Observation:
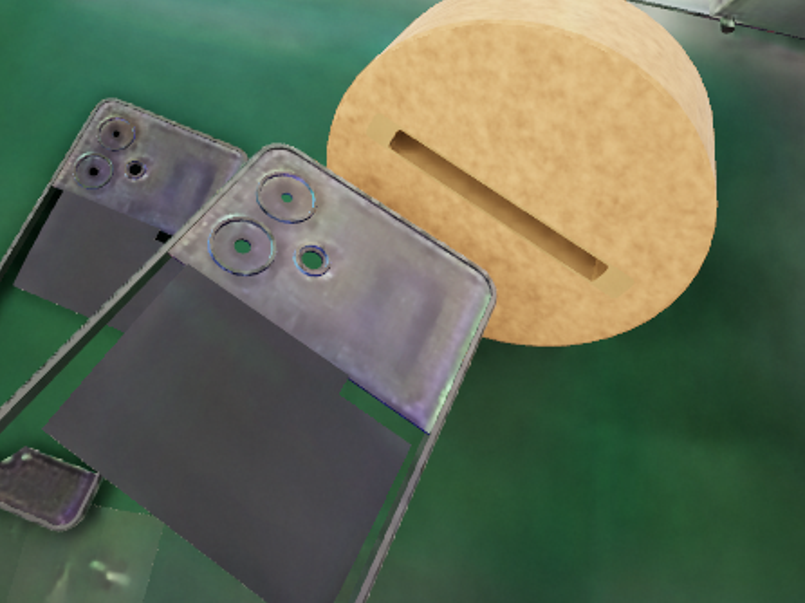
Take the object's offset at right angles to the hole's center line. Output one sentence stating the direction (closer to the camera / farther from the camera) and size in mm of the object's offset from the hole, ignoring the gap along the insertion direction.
The object is 3.1 mm closer to the camera.
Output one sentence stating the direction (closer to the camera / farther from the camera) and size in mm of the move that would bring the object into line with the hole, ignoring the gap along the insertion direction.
Move it 3.1 mm farther from the camera.
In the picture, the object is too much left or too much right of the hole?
Too much left
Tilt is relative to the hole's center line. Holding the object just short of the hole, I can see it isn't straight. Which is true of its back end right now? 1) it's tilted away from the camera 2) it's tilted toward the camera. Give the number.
1
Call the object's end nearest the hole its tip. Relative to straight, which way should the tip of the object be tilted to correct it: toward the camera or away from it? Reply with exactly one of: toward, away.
away
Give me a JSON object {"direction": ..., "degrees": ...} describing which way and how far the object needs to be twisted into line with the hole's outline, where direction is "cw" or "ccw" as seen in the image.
{"direction": "cw", "degrees": 2}
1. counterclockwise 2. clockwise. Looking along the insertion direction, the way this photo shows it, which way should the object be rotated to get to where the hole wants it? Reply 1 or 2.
2
